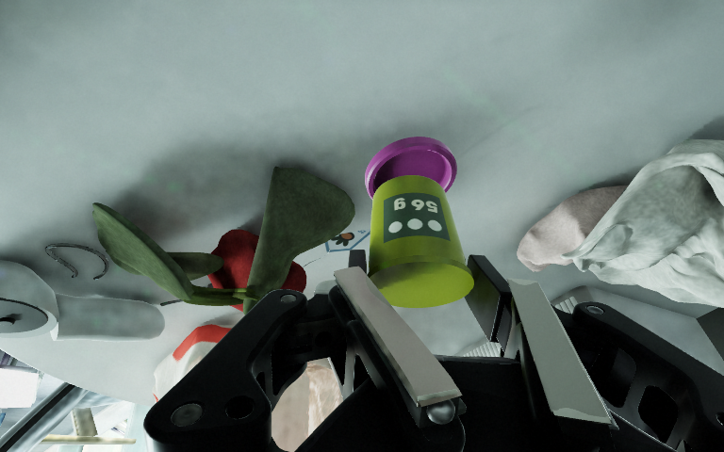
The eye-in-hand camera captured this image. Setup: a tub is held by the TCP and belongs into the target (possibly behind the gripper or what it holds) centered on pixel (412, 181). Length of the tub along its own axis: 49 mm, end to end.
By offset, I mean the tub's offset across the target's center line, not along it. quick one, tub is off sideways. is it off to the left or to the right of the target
to the left
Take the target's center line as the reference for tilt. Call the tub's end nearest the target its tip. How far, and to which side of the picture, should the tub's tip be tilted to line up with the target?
10° to the left
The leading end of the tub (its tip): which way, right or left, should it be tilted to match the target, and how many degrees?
Left, 10°
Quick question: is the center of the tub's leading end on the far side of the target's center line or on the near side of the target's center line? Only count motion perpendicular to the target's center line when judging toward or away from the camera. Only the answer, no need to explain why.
Near side
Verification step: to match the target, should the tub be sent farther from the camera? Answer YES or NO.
YES
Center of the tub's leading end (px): (408, 198)
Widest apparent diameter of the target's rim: 79 px
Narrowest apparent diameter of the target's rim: 54 px
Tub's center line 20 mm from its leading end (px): (410, 231)
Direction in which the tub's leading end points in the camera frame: [0.02, -0.83, 0.56]
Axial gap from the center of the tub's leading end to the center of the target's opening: 14.6 mm
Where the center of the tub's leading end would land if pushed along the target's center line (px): (403, 178)
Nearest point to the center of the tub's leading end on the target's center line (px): (418, 200)
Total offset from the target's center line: 5.9 mm
